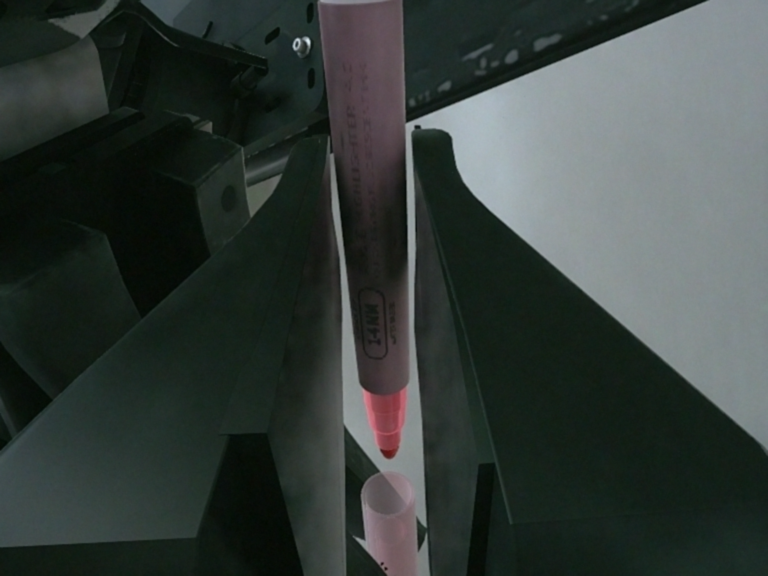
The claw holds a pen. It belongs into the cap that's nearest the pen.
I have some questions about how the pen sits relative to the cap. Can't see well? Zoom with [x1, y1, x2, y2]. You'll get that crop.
[280, 360, 470, 550]
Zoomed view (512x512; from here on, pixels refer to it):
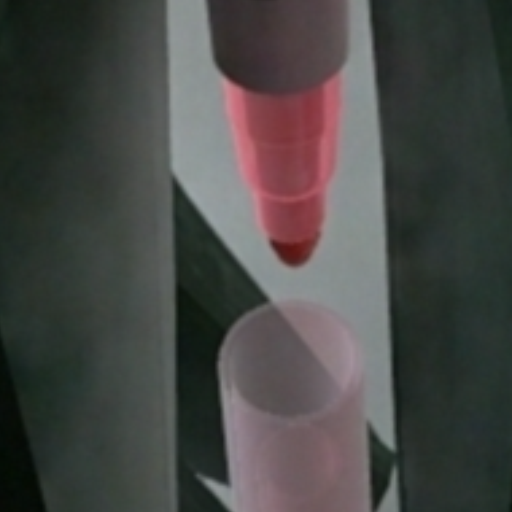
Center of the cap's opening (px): (291, 360)
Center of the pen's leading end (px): (293, 264)
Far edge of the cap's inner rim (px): (288, 307)
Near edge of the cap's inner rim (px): (295, 416)
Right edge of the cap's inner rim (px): (353, 355)
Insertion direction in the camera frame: [0.05, 0.82, 0.57]
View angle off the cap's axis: 35°
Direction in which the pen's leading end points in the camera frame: [0.05, 0.83, 0.56]
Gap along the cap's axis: 2.9 mm
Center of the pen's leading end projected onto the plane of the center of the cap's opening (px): (294, 284)

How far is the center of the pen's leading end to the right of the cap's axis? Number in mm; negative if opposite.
0.7

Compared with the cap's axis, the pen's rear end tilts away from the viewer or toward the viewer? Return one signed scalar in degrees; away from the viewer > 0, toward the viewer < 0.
1

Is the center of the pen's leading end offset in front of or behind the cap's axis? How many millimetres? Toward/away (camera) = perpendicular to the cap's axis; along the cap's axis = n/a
Behind, 7.8 mm
